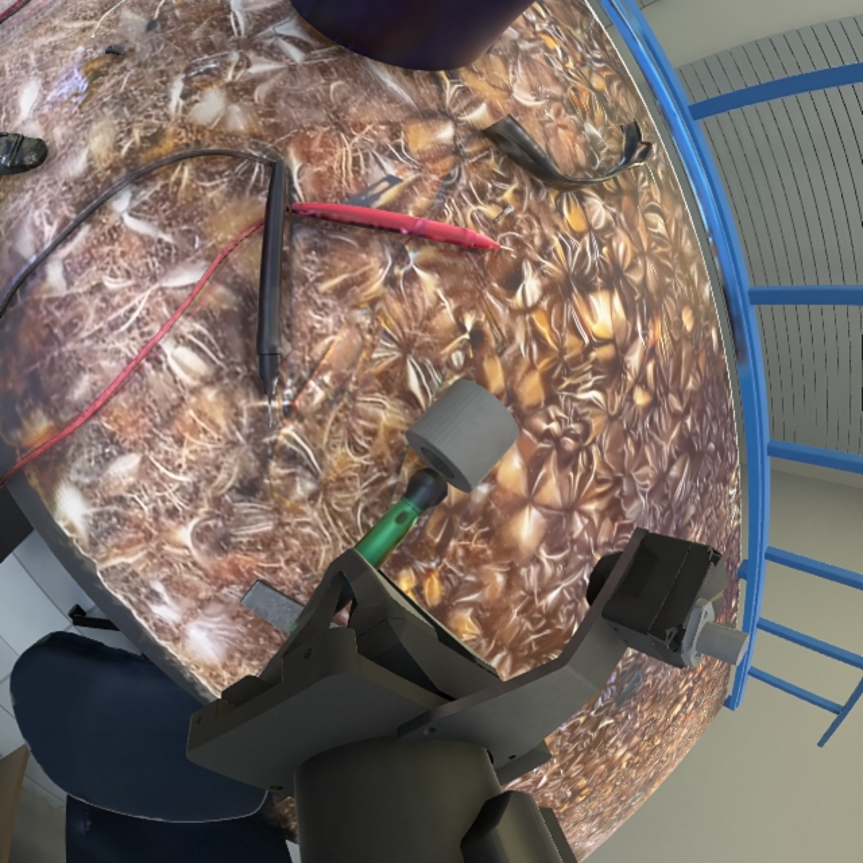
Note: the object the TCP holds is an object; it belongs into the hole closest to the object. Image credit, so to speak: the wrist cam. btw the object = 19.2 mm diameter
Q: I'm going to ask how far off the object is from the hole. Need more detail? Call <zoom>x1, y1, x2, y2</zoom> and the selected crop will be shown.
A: <zoom>340, 440, 520, 620</zoom>
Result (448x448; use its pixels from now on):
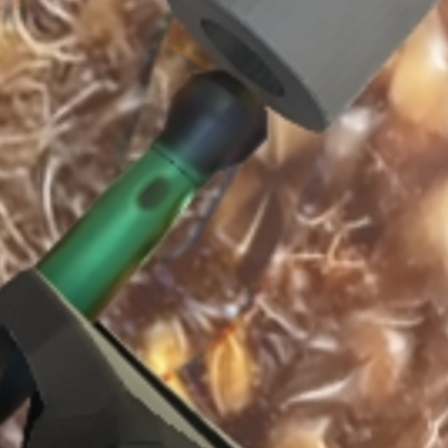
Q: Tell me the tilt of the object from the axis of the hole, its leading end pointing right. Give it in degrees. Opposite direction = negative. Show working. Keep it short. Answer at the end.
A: Leading end at (241, 91)
30 mm back along its center line: (137, 210)
If it were straight, that would be at (134, 207)
The difference has a component of 4.6 px right
At about 5.37 px/mm, that's 4.6 / 5.37 = 0.9 mm
Its back end leans asin(0.9 / 30) = 2° that way, so its leading end points left
Answer: -2
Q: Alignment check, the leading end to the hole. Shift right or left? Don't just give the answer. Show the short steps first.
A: Leading end at (241, 91), hole at (242, 58)
Gap along the axis ≈ 5.6 mm
Pushed straight in, it lands at (260, 70)
Its miss has a component of 21.9 px right
Scale that way ≈ 5.16 px/mm
Offset = 21.9 / 5.16 = 4.2 mm
Answer: left
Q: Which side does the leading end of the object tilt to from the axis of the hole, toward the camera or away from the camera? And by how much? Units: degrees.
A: away, 1 degree
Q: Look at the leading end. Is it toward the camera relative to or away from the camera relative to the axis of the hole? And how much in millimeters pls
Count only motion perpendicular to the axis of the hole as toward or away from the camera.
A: Can't tell exactly from this view: probably between 11.0 mm toward and 2.0 mm away. A closer look or another angle would help.
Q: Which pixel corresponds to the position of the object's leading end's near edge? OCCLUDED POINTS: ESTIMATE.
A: (247, 85)
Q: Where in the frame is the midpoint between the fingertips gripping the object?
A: (40, 316)
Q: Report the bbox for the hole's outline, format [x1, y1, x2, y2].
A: [200, 18, 285, 97]
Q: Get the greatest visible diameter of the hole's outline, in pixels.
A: 114 px
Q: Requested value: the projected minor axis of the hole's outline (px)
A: 25 px
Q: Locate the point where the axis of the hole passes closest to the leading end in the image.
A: (223, 79)
